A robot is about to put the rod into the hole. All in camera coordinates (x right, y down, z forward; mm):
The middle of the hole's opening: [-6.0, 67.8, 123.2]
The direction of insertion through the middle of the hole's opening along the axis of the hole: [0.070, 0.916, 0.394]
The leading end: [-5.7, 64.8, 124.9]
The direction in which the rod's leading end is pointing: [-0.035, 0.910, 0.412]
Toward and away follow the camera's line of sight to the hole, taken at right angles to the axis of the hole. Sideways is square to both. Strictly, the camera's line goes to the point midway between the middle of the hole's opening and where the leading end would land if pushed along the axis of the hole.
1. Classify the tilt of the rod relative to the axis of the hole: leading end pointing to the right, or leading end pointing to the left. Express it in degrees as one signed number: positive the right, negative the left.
-6

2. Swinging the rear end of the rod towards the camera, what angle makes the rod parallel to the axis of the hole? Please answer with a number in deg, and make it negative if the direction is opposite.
-2

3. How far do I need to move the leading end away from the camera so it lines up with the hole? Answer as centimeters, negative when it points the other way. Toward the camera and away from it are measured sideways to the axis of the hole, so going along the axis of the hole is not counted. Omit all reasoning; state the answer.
-0.26

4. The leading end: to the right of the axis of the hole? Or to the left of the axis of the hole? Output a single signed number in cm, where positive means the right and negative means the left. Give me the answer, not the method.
0.08
